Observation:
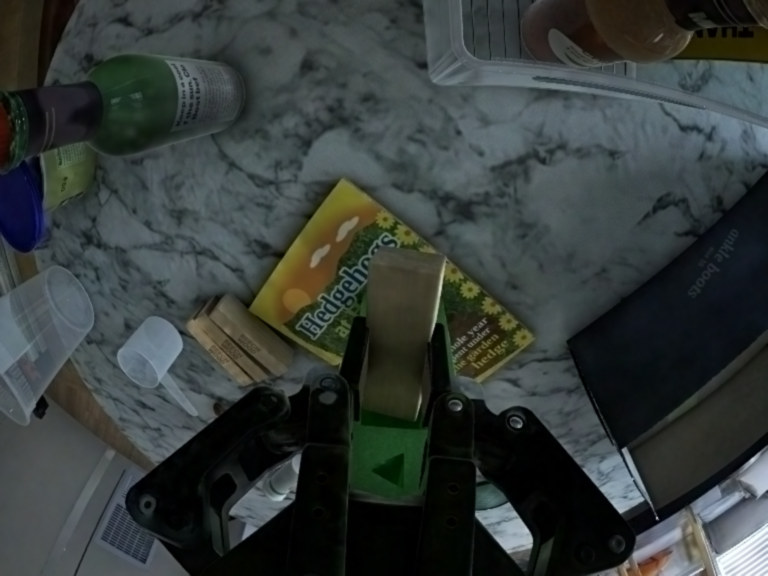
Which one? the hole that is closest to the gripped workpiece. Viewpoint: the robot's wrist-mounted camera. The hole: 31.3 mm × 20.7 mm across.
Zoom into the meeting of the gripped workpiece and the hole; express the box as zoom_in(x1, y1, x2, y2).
zoom_in(270, 200, 570, 500)
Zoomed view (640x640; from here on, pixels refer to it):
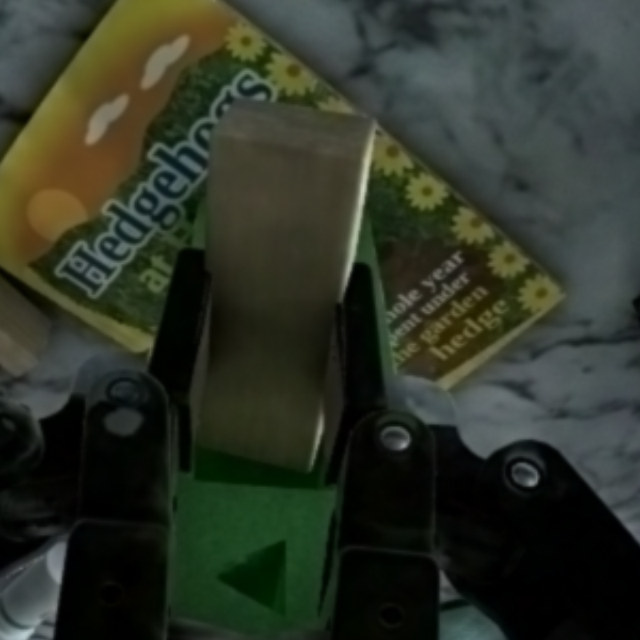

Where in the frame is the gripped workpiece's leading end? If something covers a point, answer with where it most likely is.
(261, 438)

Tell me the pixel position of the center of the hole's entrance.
(262, 450)

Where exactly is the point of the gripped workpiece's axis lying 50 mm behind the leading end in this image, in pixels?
(276, 253)

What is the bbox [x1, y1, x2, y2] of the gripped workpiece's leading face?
[196, 402, 324, 475]

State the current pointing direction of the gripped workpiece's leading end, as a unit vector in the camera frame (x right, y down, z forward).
[-0.04, 0.87, 0.50]

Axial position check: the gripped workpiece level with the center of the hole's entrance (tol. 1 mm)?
yes

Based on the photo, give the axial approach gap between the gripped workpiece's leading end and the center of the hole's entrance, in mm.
0.5 mm

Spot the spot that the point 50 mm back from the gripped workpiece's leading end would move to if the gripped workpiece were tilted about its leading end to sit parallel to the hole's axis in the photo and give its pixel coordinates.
(282, 253)

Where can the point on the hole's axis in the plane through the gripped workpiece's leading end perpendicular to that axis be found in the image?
(262, 448)

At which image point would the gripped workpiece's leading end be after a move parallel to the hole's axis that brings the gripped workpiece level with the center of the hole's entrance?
(261, 439)

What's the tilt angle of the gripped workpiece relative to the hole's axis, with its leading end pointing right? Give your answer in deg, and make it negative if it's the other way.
1

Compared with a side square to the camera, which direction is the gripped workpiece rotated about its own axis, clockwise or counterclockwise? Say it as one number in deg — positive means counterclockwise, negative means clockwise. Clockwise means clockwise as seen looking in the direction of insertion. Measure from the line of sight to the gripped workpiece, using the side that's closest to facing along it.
-12

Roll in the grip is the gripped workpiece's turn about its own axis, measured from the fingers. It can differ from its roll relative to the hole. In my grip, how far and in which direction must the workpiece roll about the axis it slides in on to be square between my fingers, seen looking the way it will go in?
13° counterclockwise

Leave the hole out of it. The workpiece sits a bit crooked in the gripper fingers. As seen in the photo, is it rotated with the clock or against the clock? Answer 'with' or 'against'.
with

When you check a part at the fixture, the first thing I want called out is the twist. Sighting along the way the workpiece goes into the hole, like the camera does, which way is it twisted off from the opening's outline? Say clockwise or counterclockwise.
clockwise

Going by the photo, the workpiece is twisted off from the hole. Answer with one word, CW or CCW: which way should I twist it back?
CCW

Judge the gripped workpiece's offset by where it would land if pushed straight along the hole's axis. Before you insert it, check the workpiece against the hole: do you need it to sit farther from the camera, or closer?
Closer

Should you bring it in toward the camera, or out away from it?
In toward the camera
